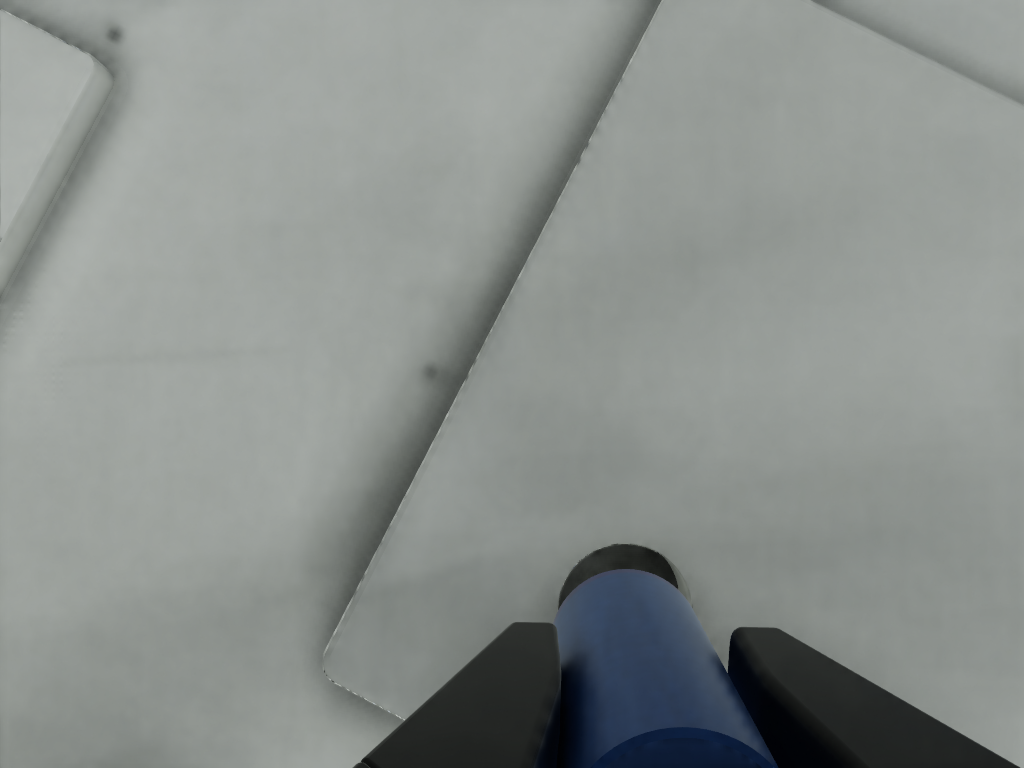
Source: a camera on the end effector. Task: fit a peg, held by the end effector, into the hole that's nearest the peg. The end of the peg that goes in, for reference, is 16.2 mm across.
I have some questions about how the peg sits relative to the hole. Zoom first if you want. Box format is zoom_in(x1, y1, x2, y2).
zoom_in(410, 368, 810, 768)
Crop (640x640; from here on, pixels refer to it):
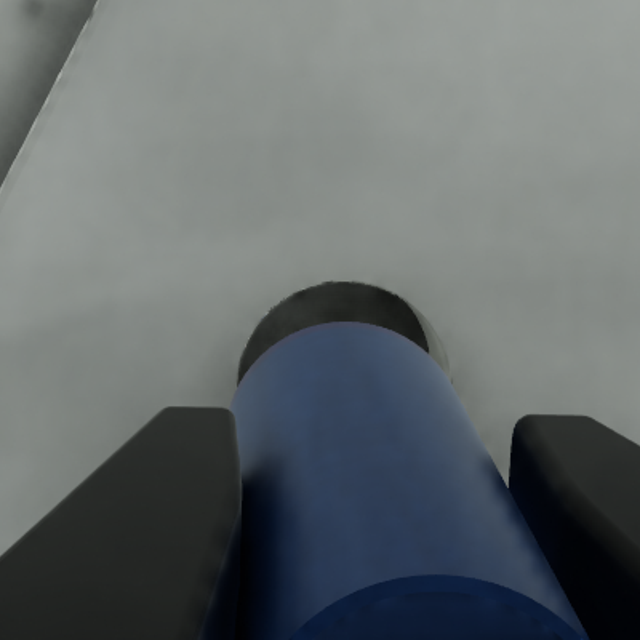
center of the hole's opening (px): (344, 389)
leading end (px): (344, 437)
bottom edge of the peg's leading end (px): (343, 555)
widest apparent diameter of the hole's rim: 216 px
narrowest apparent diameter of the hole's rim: 213 px
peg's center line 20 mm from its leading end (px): (375, 534)
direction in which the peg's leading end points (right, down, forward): [0.01, -0.06, 1.00]
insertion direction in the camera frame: [0.02, 0.05, 1.00]
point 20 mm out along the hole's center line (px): (365, 430)
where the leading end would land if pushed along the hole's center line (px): (323, 391)
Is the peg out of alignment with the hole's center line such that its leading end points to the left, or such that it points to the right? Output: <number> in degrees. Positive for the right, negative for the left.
-0.9
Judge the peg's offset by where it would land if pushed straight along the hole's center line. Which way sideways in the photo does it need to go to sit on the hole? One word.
right
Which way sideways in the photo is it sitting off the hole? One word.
left
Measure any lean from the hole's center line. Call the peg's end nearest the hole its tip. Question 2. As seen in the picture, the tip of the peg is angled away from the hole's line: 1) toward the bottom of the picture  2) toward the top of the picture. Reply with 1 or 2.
2
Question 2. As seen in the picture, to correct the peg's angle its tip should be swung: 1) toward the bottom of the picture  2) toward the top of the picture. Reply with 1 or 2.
1
